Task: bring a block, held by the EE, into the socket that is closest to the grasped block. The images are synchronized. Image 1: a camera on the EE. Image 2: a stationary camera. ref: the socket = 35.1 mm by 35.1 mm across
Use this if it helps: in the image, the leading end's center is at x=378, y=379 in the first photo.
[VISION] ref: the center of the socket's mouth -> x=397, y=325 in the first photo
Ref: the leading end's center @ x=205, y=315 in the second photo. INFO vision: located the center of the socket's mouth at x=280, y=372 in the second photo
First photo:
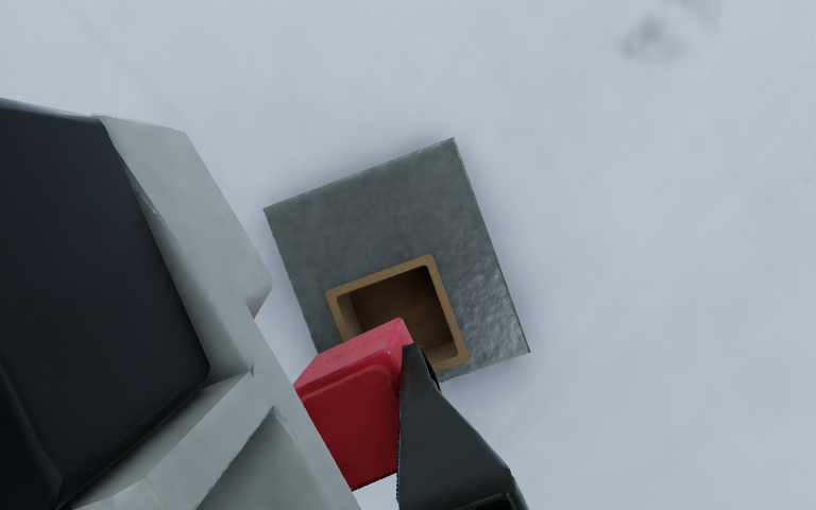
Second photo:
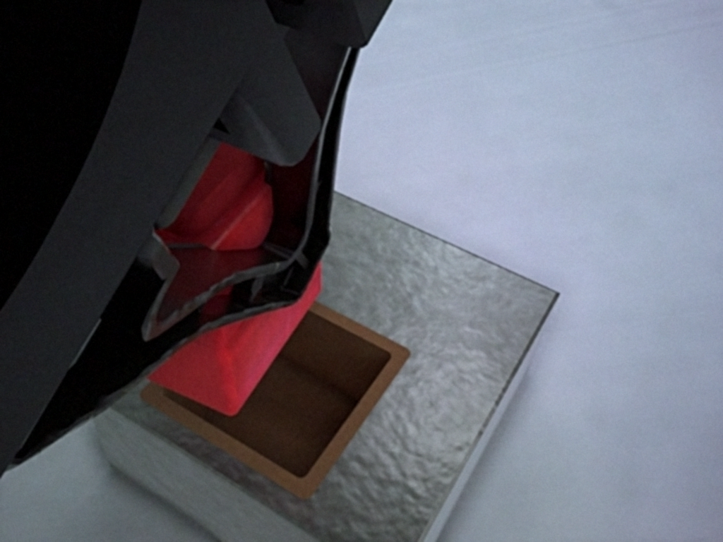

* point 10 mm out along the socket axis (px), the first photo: x=395, y=331
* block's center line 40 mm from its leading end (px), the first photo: x=358, y=430
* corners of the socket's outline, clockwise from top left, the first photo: x=335, y=296, x=426, y=264, x=459, y=355, x=368, y=386
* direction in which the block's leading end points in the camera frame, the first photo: [0.08, -0.11, 0.99]
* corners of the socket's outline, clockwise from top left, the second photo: x=262, y=285, x=393, y=354, x=302, y=480, x=158, y=392
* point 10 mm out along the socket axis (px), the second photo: x=279, y=343
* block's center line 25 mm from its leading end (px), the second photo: x=184, y=213
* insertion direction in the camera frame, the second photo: [-0.07, 0.68, 0.73]
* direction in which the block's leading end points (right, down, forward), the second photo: [-0.03, 0.68, 0.73]
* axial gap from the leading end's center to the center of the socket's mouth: 23.6 mm
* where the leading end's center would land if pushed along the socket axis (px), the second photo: x=215, y=389
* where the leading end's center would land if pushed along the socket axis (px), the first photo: x=385, y=360
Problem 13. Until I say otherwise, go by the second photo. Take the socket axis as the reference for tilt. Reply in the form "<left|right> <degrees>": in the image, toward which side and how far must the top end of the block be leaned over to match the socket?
right 3
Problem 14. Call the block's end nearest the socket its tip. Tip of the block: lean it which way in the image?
Left
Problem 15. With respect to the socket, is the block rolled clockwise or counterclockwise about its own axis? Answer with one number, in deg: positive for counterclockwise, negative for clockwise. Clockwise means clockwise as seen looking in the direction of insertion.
6
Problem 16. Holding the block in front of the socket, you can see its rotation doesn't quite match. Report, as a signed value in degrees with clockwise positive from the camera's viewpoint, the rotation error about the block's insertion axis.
-6 degrees
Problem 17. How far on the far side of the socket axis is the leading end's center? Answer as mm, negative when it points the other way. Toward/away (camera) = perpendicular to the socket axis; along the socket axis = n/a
-2.6
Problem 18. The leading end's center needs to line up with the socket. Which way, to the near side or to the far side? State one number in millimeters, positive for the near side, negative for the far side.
-2.6
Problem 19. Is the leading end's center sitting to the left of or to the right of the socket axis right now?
left
